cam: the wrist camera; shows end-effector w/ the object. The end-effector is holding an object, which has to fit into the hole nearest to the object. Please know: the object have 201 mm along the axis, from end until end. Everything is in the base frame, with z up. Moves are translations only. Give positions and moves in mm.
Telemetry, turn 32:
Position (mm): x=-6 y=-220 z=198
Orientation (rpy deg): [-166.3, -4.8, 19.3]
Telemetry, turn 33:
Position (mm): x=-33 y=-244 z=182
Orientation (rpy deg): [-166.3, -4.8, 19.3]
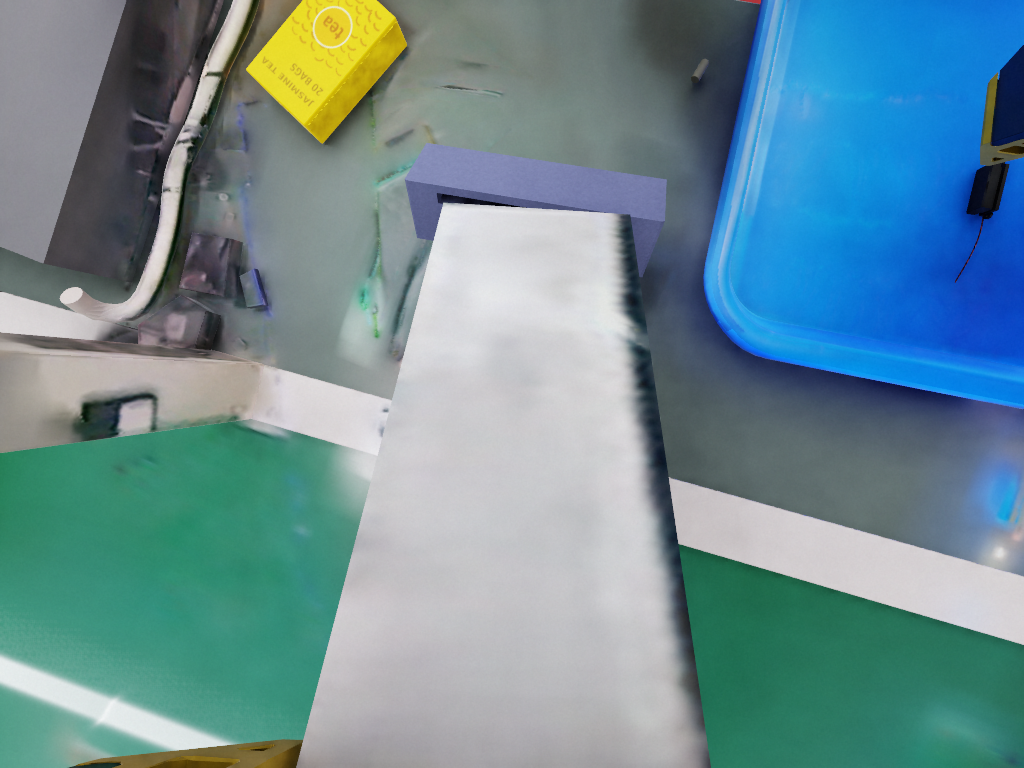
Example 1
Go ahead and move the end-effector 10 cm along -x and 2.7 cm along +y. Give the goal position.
x=-133 y=-217 z=182

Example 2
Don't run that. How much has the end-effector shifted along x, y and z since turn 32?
x=-27 y=-24 z=-16
